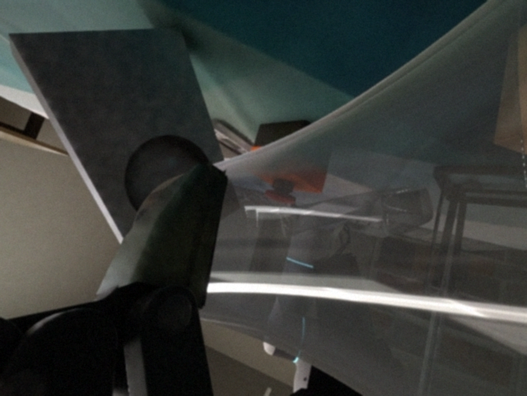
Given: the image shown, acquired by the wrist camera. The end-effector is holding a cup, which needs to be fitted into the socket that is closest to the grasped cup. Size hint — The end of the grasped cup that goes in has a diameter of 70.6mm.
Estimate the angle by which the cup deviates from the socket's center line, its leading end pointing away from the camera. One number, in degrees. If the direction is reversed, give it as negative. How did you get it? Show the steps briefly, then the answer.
If it were straight, the cup would be seen about 32° from end-on
It's seen about 32° from end-on
Its tail end leans 32 - 32 = 0°
Answer: 0

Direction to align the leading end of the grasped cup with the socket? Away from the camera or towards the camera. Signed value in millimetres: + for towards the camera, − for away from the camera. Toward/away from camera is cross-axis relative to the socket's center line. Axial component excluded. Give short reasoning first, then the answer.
Leading end at (200, 239), socket at (174, 181)
Gap along the axis ≈ 75.2 mm
Pushed straight in, it lands at (151, 218)
Its miss has a component of 11.7 px towards the camera
Scale that way ≈ 1.28 px/mm
Offset = 11.7 / 1.28 = 9.1 mm
Answer: -9.1

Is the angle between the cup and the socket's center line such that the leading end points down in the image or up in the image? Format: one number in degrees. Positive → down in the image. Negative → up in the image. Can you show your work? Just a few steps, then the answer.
Leading end at (200, 239)
50 mm back along its center line: (268, 238)
If it were straight, that would be at (264, 266)
The difference has a component of 28.3 px up in the image
At about 2.59 px/mm, that's 28.3 / 2.59 = 10.9 mm
Its tail end leans asin(10.9 / 50) = 13° that way, so its leading end points down in the image
Answer: 13
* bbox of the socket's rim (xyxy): [124, 134, 213, 225]
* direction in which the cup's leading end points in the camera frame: [-0.72, 0.12, 0.69]
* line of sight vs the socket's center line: 23°
